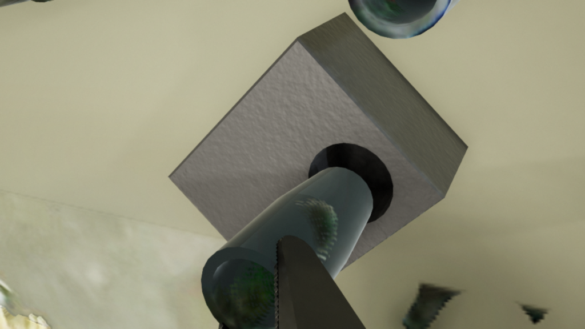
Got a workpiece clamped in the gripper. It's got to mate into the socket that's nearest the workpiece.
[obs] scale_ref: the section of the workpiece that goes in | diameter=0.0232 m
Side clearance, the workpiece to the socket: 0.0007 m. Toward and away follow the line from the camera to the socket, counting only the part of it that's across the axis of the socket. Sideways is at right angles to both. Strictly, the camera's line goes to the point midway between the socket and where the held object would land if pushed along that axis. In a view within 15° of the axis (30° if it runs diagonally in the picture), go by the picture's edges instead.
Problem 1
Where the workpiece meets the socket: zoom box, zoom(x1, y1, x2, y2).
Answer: zoom(160, 59, 430, 329)
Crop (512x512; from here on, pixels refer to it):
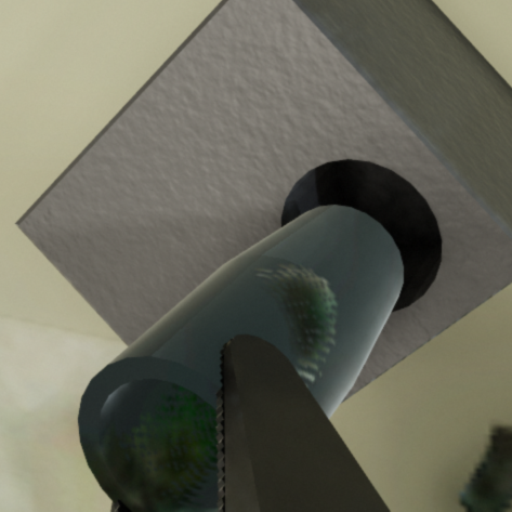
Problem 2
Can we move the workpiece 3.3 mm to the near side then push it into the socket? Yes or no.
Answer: No. Swing the workpiece's rear end 2° right, pivoting on its leading end. Then make that move, and guide it straight in.
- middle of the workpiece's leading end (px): x=342, y=264
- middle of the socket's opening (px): x=359, y=238
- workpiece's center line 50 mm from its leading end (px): x=178, y=443
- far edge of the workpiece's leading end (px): x=309, y=306
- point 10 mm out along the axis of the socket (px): x=336, y=267
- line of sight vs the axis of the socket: 31°
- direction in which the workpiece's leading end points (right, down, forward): [0.43, -0.35, 0.83]
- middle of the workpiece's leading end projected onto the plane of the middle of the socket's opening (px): x=349, y=255
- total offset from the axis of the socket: 3.4 mm
